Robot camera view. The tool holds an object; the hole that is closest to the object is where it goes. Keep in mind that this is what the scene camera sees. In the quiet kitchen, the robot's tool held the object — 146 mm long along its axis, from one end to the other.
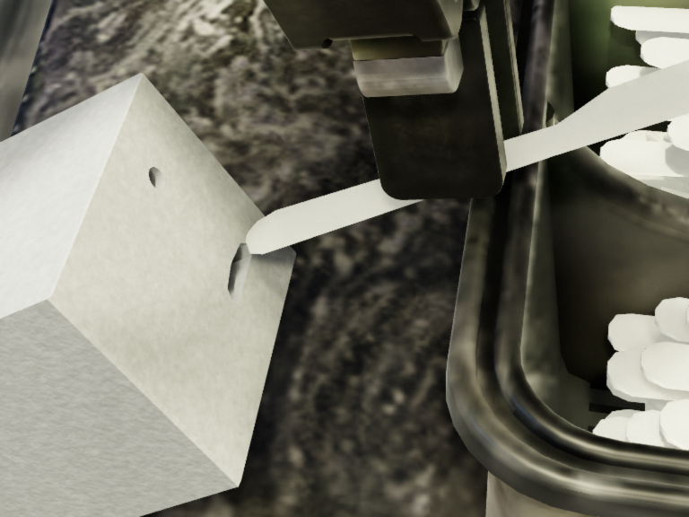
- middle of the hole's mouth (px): [238, 270]
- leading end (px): [248, 238]
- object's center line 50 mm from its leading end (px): [467, 164]
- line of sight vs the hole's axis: 58°
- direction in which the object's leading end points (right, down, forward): [-0.86, 0.28, 0.43]
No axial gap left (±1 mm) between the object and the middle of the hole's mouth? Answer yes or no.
yes
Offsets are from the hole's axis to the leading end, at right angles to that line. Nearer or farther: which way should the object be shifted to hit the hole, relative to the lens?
Nearer
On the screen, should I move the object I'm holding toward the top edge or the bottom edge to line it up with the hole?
bottom
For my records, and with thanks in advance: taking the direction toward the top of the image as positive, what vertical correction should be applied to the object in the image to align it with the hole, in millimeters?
-5.2 mm
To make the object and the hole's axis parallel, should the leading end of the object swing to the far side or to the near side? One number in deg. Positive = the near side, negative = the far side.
-2
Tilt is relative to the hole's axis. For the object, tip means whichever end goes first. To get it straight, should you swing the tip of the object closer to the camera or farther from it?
farther
